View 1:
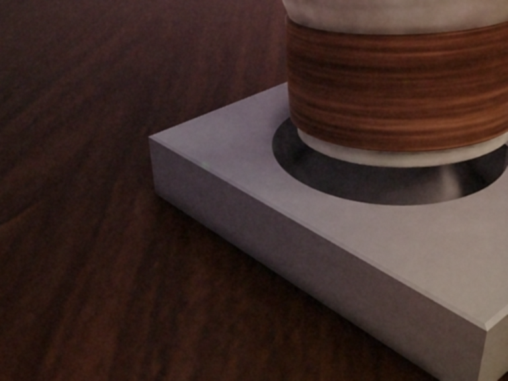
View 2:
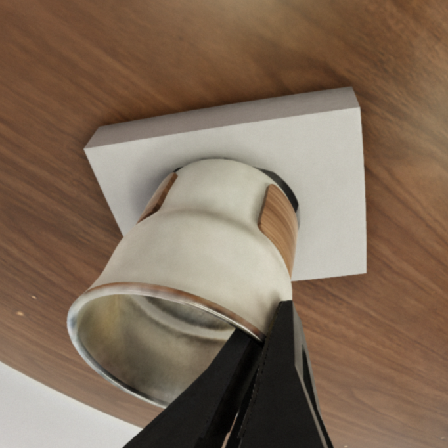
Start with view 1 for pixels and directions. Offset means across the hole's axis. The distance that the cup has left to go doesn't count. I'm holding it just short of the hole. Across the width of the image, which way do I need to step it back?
To the left.

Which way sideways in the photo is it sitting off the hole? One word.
right

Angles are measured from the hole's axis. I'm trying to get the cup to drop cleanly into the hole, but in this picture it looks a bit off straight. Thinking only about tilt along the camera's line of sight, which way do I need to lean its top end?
Toward the camera

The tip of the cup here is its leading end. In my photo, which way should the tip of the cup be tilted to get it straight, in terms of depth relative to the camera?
Away from the camera

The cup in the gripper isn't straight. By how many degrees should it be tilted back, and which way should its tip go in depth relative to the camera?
6°, tip away from the camera

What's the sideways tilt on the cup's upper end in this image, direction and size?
Left, 3°

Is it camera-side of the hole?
No.
